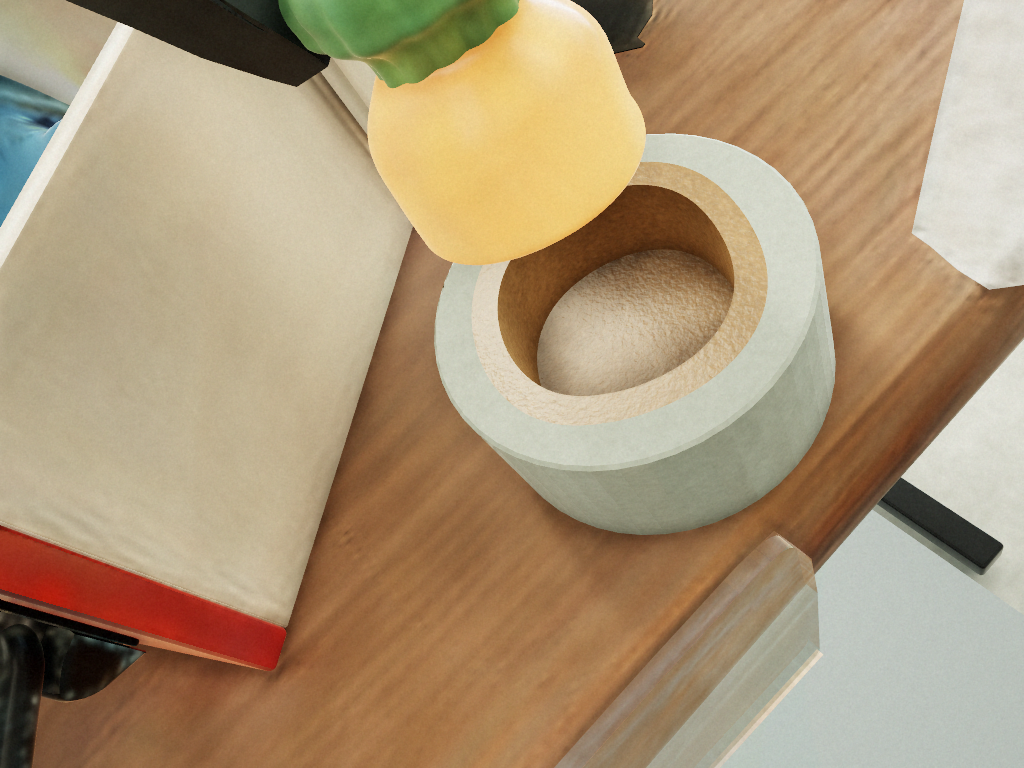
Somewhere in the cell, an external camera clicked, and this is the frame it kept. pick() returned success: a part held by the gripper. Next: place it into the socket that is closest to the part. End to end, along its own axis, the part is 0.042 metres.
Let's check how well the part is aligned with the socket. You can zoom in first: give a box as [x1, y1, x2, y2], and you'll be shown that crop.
[270, 0, 860, 590]
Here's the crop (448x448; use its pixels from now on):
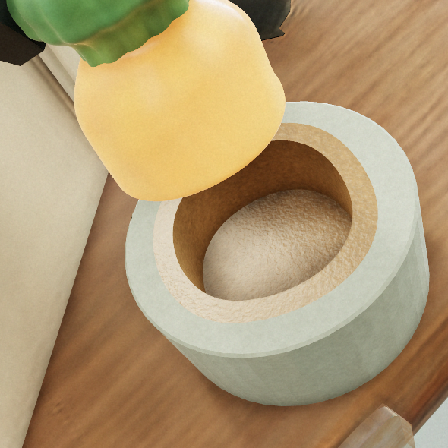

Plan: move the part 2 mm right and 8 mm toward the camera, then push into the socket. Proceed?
Not yet. Swing the part's top 9 degrees toward the camera, pivoting on its leading end. Then make that move, and guide it straight in.
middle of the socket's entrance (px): (257, 216)
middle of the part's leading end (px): (198, 130)
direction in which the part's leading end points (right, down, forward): [0.45, 0.56, 0.69]
